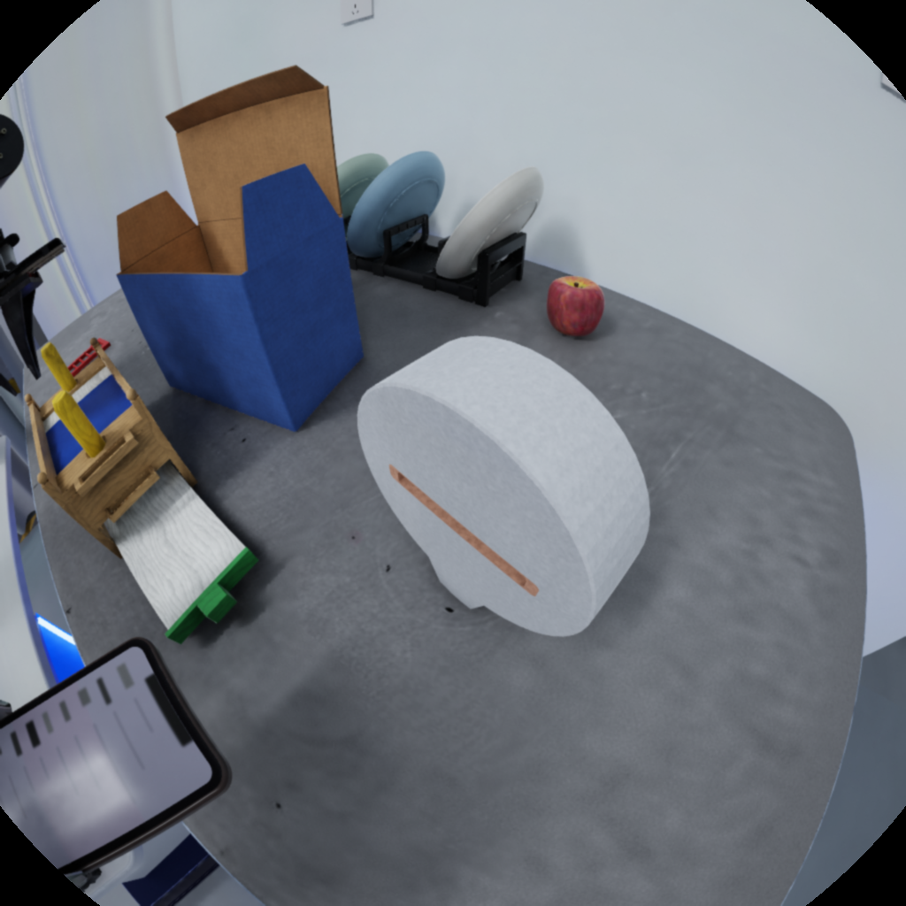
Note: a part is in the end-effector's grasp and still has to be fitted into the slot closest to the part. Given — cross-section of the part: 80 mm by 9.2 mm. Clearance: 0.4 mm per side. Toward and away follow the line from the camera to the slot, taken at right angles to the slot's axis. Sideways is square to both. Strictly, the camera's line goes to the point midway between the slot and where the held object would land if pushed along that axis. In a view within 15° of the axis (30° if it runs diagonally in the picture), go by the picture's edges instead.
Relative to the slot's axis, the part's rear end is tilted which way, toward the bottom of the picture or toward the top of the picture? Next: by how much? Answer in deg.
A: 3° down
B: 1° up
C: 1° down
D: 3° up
D

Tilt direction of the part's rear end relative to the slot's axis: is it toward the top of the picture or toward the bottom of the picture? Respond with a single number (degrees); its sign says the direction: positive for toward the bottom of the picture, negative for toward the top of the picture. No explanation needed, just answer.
-3

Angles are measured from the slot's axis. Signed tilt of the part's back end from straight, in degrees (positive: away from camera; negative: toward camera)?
-14°

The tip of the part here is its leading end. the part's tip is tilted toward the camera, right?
no

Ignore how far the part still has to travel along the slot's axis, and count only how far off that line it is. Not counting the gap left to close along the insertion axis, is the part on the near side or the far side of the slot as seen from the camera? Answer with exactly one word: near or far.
far
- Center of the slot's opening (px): (456, 526)
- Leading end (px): (186, 702)
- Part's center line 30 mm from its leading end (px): (136, 734)
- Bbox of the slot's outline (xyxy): [398, 472, 526, 585]
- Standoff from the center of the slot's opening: 145 mm
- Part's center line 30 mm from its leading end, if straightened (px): (144, 734)
